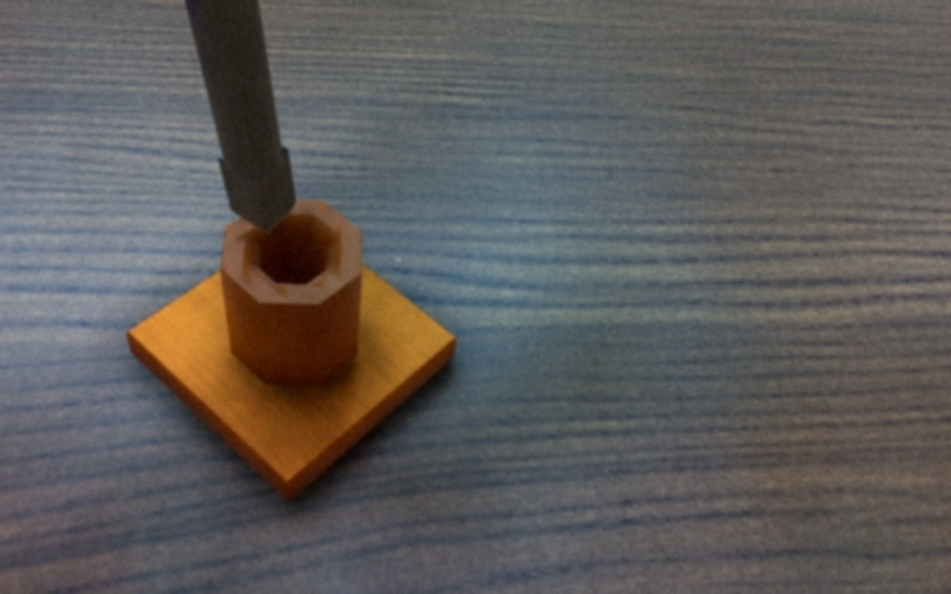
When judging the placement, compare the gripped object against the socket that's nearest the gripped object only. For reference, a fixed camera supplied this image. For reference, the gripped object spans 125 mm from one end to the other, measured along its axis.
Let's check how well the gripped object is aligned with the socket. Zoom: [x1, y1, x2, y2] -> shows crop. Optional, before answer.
[120, 80, 420, 380]
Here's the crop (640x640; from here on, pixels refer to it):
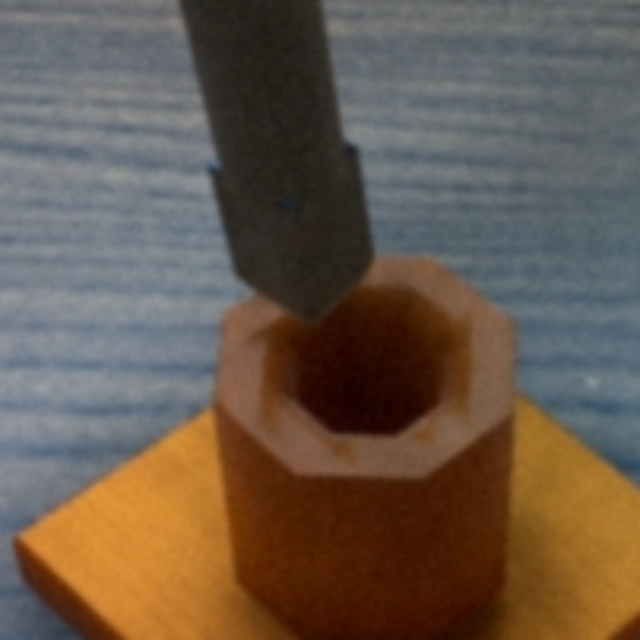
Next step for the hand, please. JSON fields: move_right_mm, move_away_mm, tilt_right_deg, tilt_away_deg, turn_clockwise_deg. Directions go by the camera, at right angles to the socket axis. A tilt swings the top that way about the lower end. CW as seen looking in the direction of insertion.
{"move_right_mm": 4.5, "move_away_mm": 5.6, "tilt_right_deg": 4, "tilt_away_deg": 4, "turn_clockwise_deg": 0}
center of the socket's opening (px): (368, 360)
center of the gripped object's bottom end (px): (309, 288)
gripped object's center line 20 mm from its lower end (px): (275, 117)
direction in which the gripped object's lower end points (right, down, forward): [-0.07, 0.54, 0.84]
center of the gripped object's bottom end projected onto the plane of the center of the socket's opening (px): (318, 411)
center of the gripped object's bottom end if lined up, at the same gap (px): (364, 236)
